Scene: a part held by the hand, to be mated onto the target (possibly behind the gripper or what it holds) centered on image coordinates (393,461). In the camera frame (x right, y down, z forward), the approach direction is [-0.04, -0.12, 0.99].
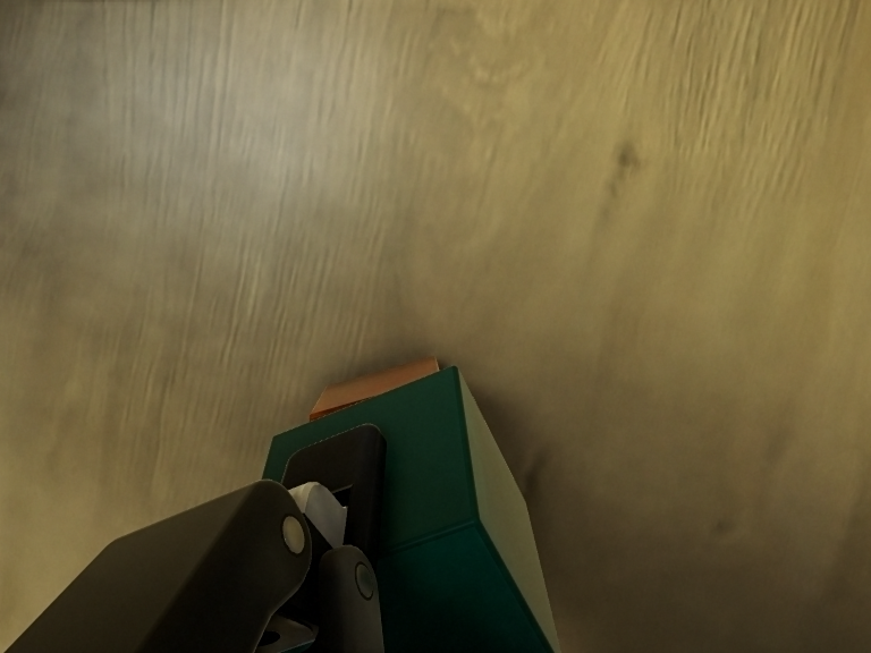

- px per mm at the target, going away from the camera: 3.4
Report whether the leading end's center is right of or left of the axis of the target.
right
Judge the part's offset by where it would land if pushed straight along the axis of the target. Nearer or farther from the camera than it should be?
nearer
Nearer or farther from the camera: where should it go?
farther
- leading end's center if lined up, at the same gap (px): (392, 478)
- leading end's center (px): (404, 470)
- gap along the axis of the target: 13.4 mm
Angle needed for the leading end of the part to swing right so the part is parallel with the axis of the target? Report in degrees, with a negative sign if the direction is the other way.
+1
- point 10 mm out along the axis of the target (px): (392, 473)
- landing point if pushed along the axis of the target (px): (404, 454)
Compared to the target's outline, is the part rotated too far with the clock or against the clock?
against
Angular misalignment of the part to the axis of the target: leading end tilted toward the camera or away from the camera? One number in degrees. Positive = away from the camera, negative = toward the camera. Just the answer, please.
-22
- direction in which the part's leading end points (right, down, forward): [-0.04, -0.48, 0.87]
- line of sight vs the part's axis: 42 degrees
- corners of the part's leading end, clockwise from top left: (270, 435), (456, 362), (527, 502), (361, 560)
